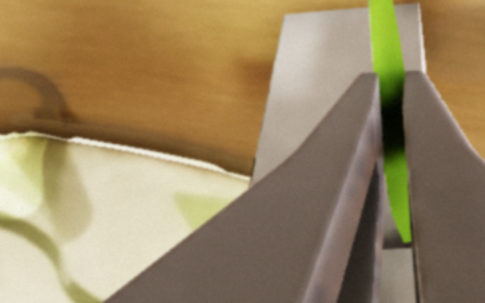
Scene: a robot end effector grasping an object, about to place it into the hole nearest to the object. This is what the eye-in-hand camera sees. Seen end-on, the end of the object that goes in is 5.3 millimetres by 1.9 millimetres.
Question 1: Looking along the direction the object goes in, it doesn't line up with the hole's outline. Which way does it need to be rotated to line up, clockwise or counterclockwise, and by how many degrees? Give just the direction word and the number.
clockwise 11

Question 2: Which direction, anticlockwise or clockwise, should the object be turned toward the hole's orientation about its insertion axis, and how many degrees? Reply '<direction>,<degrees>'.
clockwise,11

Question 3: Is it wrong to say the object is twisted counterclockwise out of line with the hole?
No

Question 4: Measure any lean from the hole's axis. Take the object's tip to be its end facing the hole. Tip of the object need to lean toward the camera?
No

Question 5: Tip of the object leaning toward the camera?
Yes

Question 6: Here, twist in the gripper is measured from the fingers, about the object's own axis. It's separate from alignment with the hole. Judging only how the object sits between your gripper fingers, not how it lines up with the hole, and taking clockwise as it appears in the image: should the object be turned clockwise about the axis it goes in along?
Yes

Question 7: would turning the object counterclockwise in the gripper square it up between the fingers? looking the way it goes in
no

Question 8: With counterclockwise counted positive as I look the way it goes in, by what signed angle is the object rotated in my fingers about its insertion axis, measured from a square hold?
11°

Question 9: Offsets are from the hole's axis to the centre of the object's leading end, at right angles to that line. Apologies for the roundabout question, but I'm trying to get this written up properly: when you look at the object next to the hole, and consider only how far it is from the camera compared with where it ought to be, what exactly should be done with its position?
Move it farther from the camera

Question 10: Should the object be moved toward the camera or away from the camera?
away from the camera

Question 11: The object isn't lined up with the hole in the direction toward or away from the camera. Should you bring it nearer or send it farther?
Farther

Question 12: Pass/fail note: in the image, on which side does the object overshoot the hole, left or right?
Right

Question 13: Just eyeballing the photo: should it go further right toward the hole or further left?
It should go further left.

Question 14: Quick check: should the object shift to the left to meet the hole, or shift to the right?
It should shift to the left.
